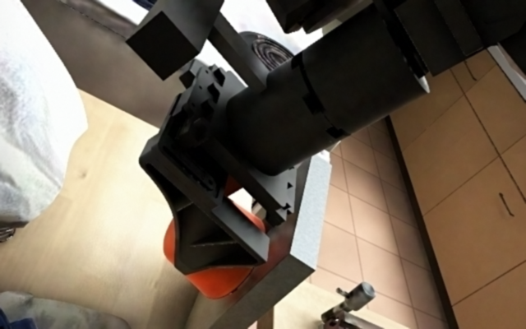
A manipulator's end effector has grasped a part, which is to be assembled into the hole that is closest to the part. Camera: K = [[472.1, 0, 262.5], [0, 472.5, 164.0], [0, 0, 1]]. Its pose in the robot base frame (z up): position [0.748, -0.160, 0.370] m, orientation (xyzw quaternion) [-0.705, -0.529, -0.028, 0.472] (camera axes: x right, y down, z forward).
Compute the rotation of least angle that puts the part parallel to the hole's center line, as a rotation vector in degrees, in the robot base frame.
[10, -10, -10]

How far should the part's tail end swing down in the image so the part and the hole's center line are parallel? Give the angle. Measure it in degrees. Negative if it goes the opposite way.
2

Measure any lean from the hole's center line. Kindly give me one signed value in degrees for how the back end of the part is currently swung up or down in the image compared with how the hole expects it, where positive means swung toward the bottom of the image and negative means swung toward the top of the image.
-2°

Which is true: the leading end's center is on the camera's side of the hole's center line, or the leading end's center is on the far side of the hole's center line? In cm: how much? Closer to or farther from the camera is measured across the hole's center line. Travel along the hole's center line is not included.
Hard to tell from this view: probably between 1.2 cm to the camera's side and 0.2 cm to the far side. A closer look or another angle would help.

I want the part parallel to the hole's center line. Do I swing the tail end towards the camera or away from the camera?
away

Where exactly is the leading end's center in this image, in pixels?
[232, 256]

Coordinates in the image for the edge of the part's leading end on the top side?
[258, 217]

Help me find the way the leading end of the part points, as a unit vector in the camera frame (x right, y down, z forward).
[0.69, 0.58, 0.43]

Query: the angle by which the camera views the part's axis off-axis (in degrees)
61 deg

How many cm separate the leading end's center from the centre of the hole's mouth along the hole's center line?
1.1 cm

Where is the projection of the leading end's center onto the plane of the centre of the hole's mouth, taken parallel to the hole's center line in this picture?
[244, 263]

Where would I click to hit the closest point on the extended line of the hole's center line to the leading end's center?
[240, 243]
